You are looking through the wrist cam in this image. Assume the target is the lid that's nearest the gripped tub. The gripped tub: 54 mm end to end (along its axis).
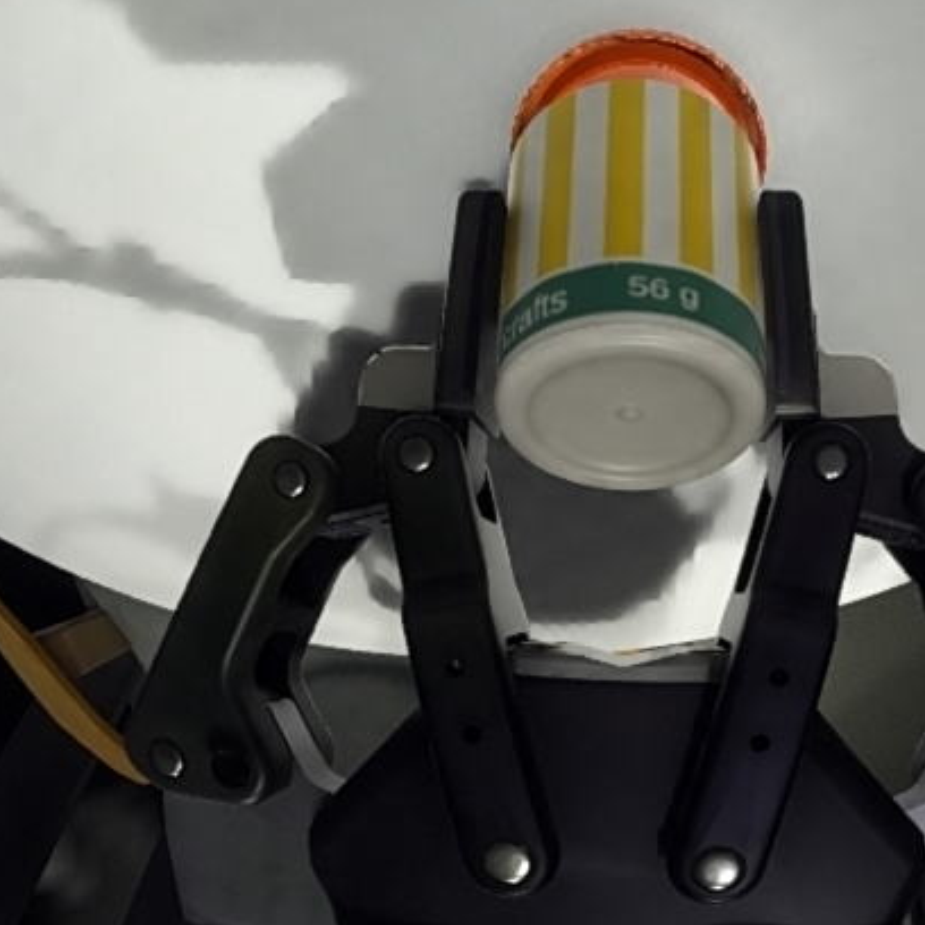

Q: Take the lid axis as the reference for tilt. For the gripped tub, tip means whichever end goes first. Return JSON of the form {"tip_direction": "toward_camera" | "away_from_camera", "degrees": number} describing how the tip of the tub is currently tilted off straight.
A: {"tip_direction": "toward_camera", "degrees": 13}
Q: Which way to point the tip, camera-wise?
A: Away from the camera.
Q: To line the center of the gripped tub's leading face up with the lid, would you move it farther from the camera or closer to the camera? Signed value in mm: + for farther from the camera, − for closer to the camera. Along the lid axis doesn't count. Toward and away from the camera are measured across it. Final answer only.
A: -0.2
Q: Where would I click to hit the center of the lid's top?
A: [638, 162]
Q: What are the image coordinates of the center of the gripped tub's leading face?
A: [633, 186]
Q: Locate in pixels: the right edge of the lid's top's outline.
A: [744, 164]
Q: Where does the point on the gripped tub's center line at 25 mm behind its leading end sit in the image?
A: [632, 279]
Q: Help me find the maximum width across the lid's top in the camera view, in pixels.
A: 212
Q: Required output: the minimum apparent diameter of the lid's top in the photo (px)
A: 192
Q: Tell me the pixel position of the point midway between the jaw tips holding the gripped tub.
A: [632, 204]
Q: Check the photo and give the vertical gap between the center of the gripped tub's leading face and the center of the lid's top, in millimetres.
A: 11.4
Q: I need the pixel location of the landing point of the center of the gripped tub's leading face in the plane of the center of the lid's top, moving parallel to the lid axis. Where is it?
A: [634, 162]
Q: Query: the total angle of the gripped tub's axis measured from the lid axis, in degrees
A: 13
